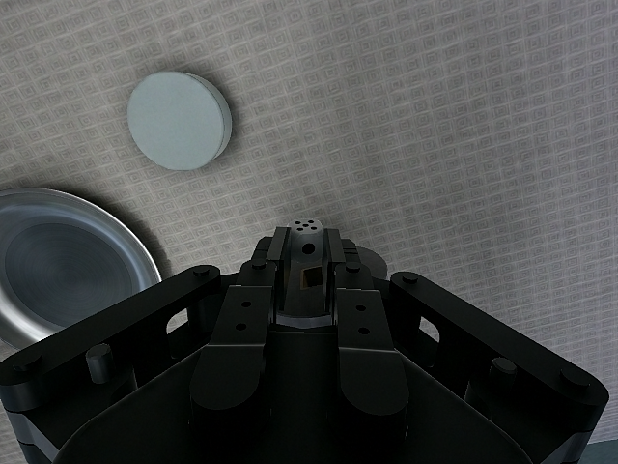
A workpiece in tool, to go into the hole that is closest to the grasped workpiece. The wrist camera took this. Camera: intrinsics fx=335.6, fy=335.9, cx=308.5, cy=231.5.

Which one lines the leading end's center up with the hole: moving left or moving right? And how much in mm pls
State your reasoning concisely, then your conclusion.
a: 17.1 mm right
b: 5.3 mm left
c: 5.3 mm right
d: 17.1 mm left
Leading end at [305, 254], hole at [321, 275]
Gap along the axis ≈ 12.0 mm
Pushed straight in, it lands at [310, 275]
Its miss has a component of 10.3 px left
Scale that way ≈ 1.96 px/mm
Offset = 10.3 / 1.96 = 5.3 mm
Answer: c

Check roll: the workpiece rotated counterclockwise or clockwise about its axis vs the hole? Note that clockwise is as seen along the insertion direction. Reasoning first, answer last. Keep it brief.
Across its leading end, its midline runs from [288, 256] to [320, 253]
Matched to the hole, that would run from [288, 254] to [321, 254]
So it's rolled about 11° counterclockwise
Answer: counterclockwise

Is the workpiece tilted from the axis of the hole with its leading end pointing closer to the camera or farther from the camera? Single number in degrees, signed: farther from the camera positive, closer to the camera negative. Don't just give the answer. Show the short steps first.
If it were straight, the workpiece would be seen about 65° from end-on
It's seen about 57° from end-on
Its rear end leans 65 - 57 = 8° closer to the camera, so its leading end points farther from the camera
Answer: 8

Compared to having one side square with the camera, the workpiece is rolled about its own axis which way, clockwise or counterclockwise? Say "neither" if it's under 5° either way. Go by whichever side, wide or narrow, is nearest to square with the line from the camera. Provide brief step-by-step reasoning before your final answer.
Across its leading end, its midline runs from [288, 256] to [320, 253]
Square to the camera, that would run from [288, 254] to [321, 254]
So it's rolled about 12° counterclockwise
Answer: counterclockwise

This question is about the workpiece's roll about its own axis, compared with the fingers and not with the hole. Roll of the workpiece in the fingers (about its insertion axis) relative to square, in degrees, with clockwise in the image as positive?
-13°

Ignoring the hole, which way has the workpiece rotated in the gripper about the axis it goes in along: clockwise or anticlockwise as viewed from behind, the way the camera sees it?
anticlockwise

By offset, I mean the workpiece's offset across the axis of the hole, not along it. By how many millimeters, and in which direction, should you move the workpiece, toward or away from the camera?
2.8 mm toward the camera

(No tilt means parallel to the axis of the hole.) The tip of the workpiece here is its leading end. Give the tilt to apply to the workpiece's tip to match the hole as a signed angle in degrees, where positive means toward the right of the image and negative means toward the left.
+14°
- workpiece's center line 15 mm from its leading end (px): [305, 228]
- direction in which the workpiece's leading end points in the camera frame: [-0.02, 0.87, 0.49]
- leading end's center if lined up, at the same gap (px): [315, 254]
